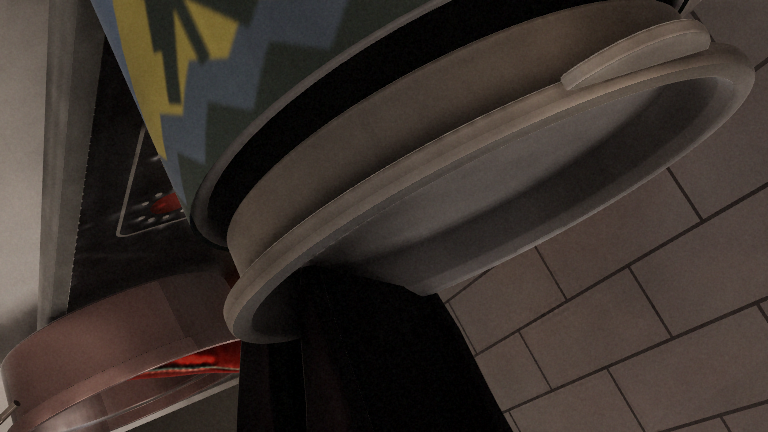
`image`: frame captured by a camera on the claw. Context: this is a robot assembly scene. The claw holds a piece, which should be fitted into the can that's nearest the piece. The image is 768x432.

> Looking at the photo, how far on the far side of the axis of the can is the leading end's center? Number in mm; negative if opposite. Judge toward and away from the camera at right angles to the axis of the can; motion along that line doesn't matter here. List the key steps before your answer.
Leading end at [455, 152], can at [447, 122]
Gap along the axis ≈ 2.6 mm
Pushed straight in, it lands at [445, 133]
Its miss has a component of 8.4 px further from the camera
Scale that way ≈ 2.42 px/mm
Offset = 8.4 / 2.42 = 3.5 mm
Answer: 3.5
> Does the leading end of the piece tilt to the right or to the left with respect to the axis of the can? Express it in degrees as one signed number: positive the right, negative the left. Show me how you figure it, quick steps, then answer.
Leading end at [455, 152]
10 mm back along its center line: [492, 225]
If it were straight, that would be at [494, 224]
The difference has a component of 1.8 px to the left
At about 8.6 px/mm, that's 1.8 / 8.6 = 0.2 mm
Its rear end leans asin(0.2 / 10) = 1° that way, so its leading end points to the right
Answer: 1
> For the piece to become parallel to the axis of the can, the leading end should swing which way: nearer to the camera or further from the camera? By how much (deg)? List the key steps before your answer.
If it were straight, the piece would be seen about 75° from end-on
It's seen about 74° from end-on
Its rear end leans 75 - 74 = 1° nearer to the camera, so its leading end points further from the camera
Answer: 1° nearer
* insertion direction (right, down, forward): [-0.44, -0.87, 0.23]
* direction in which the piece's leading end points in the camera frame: [-0.42, -0.88, 0.25]
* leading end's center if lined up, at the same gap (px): [457, 142]
